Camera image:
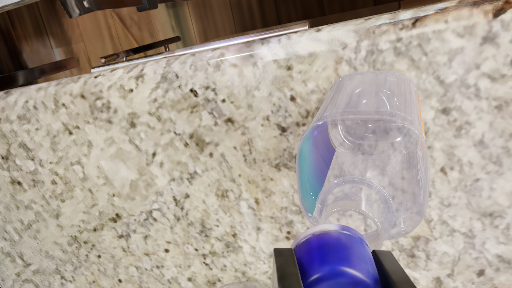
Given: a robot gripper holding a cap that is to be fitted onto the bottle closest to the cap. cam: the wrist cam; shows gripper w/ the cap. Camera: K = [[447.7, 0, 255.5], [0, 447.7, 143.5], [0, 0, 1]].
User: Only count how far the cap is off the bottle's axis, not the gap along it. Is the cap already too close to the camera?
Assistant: No

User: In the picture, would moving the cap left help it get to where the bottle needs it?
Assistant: No

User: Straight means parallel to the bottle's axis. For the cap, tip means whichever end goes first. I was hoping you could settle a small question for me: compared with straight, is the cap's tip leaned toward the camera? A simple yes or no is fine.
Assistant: Yes

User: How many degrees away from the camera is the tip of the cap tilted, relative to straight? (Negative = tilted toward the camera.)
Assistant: -4°

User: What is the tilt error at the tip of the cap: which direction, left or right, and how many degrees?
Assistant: Left, 17°
